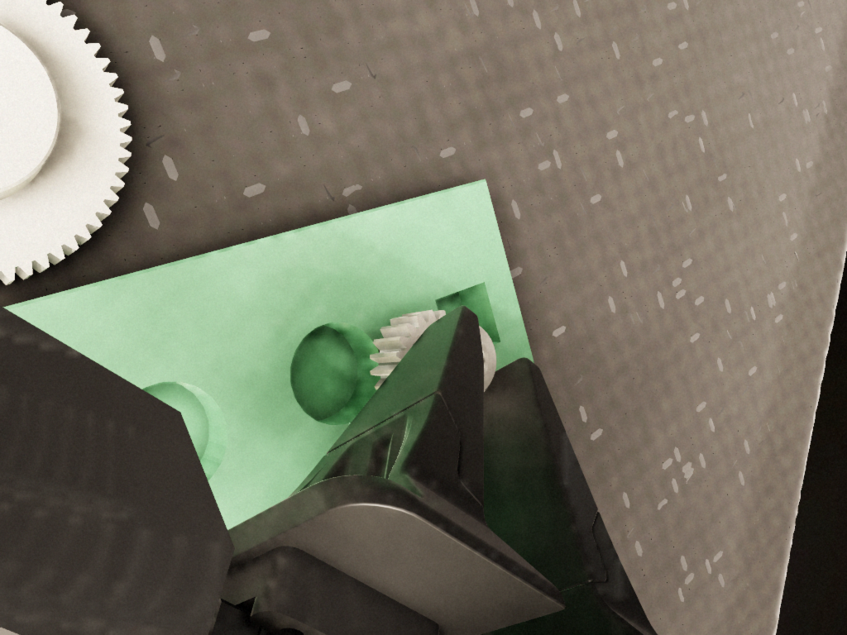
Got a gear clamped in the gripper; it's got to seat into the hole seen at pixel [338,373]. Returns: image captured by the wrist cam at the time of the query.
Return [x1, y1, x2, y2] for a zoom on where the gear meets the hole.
[210, 220, 520, 530]
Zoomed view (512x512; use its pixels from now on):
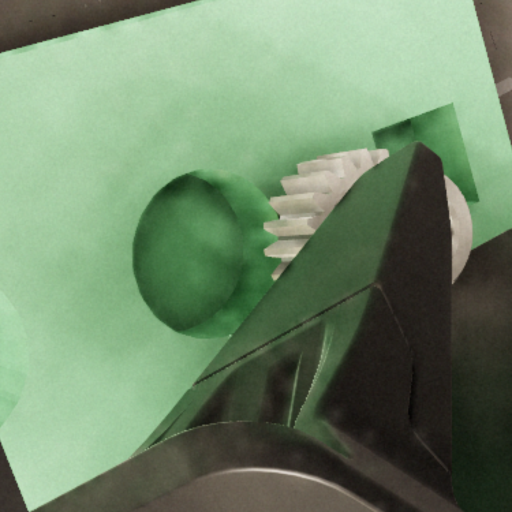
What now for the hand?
Swing the gear's rear end 3 degrees toward the bottom of the picture and 3 degrees to the near side, pivoting on its leading end. Move the gear 0.0028 m toward the bottom of the picture and 0.0140 m to the near side. Then slide it straight in.
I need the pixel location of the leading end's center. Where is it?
(332, 237)
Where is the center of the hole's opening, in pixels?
(211, 253)
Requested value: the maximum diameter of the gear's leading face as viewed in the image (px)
164 px
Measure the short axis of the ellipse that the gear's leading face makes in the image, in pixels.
133 px
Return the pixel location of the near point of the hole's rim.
(132, 251)
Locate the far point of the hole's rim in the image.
(284, 255)
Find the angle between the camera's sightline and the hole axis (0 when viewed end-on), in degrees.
27 degrees
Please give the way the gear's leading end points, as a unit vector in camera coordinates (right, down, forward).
[-0.59, 0.09, 0.80]
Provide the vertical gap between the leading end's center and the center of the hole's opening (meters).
0.0092 m
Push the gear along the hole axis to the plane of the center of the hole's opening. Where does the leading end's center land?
(298, 236)
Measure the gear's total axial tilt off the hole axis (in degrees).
4 degrees
